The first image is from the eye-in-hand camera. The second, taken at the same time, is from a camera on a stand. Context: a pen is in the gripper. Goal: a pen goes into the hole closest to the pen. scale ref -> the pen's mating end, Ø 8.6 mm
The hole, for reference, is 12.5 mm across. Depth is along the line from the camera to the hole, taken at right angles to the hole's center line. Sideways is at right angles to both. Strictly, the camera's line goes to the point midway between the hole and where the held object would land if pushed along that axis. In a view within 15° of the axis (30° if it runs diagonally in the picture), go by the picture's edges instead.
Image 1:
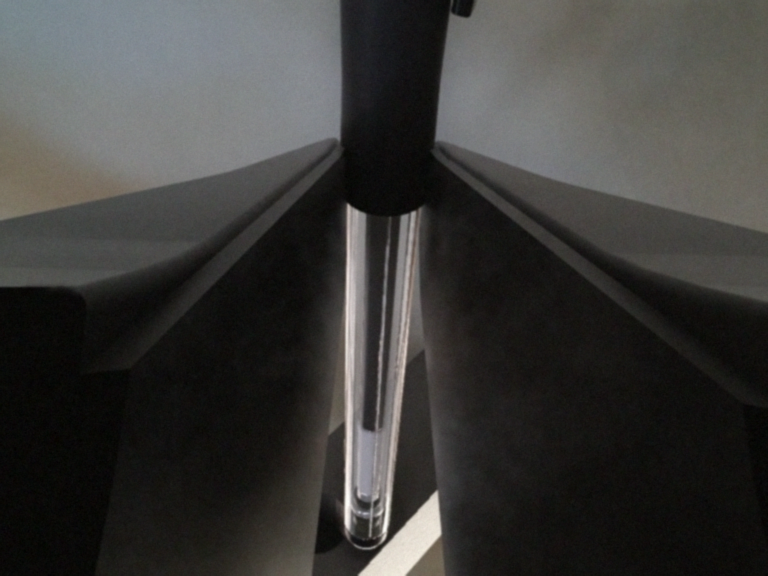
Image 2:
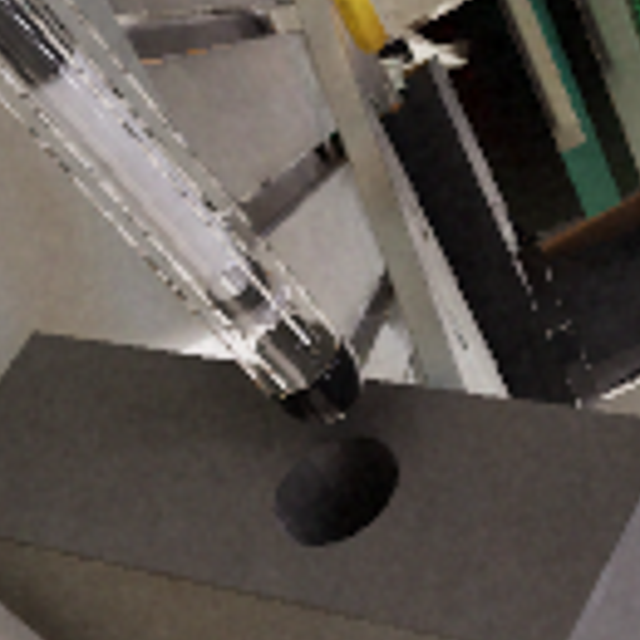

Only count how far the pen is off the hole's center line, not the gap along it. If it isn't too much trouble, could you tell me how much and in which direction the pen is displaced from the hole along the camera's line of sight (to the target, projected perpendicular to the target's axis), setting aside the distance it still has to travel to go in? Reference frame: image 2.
8.9 mm away from the camera
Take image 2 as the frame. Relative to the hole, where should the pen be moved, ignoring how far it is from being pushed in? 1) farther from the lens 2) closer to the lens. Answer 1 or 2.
2
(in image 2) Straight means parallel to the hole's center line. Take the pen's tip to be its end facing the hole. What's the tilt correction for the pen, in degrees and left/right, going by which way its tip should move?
5° left
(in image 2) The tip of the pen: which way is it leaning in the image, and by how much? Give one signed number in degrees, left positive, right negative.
-5°
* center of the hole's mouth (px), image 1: (316, 522)
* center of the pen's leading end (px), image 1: (366, 531)
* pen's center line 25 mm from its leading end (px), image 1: (370, 460)
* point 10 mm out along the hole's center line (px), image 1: (315, 500)
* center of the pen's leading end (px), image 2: (330, 394)
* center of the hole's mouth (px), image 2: (335, 490)
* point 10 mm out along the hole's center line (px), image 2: (277, 412)
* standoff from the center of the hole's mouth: 1.8 mm
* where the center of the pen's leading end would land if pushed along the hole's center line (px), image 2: (339, 408)
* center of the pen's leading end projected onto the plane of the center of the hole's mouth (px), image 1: (365, 535)
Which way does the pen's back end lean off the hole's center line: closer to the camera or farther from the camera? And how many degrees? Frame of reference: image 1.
5° farther
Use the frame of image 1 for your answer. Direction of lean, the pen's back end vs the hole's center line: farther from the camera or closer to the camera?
farther
